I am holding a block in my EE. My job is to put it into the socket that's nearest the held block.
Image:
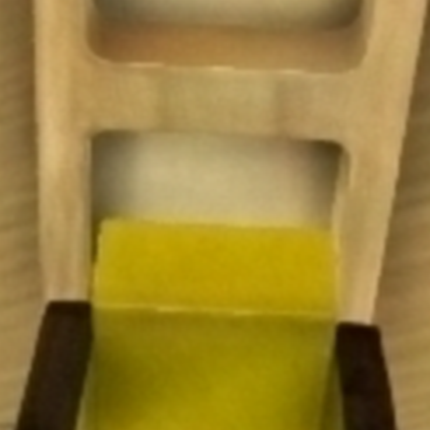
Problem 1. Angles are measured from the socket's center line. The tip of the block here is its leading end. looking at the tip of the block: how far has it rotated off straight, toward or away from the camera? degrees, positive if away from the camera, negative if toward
-5.2°
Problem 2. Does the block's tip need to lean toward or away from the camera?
It needs to lean away from the camera.
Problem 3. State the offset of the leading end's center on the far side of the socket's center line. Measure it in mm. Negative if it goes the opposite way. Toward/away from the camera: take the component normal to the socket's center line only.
-5.2
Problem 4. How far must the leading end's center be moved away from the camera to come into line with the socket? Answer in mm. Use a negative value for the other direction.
5.2
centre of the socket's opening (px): [212, 237]
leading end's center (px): [213, 297]
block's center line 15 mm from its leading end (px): [210, 379]
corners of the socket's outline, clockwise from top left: [85, 129], [354, 142], [325, 334], [84, 323]
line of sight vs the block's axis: 47.8 degrees
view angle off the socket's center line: 40.2 degrees
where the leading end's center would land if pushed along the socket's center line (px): [213, 211]
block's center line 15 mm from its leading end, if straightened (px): [213, 372]
